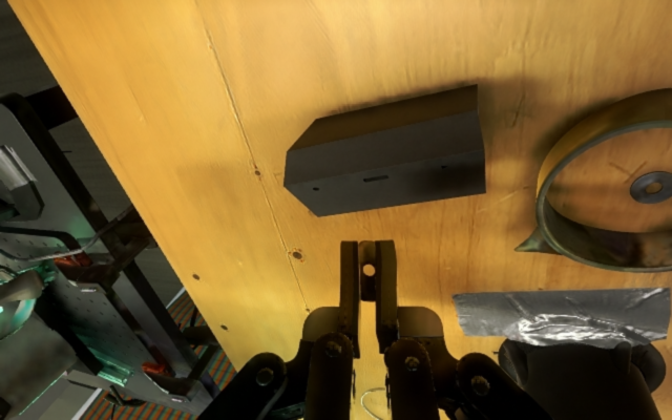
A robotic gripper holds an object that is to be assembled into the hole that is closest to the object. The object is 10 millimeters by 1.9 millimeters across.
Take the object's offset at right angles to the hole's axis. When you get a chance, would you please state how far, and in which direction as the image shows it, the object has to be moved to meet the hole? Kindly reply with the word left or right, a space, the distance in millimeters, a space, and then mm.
right 3.8 mm
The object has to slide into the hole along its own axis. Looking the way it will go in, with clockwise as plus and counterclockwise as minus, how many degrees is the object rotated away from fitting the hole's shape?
+27°
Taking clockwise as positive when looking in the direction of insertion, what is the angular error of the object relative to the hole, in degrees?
27°
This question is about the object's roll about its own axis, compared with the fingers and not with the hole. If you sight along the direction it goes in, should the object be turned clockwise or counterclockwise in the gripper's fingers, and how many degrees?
Counterclockwise, 10 degrees
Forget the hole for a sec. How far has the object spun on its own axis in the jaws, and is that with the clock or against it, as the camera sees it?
10 degrees with the clock
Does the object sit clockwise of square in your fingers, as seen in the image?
Yes
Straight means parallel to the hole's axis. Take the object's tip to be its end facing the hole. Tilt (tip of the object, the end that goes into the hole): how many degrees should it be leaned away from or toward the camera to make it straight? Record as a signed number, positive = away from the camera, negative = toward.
-6°
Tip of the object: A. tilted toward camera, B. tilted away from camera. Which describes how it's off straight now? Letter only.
B
